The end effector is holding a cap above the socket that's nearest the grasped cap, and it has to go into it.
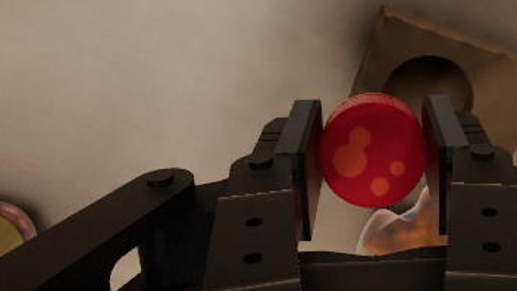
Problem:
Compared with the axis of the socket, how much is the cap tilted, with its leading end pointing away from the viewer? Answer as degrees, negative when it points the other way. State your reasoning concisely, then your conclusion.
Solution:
If it were straight, the cap would be seen about 26° from end-on
It's seen about 14° from end-on
Its rear end leans 26 - 14 = 12° toward the viewer, so its leading end points away from the viewer
Final answer: 12
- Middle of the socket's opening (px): (427, 101)
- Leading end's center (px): (372, 142)
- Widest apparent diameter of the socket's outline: 95 px
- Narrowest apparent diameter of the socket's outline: 87 px
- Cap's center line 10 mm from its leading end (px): (373, 151)
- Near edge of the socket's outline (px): (417, 57)
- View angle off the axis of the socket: 23°
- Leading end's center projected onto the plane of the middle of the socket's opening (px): (368, 103)
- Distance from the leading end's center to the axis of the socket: 20.0 mm
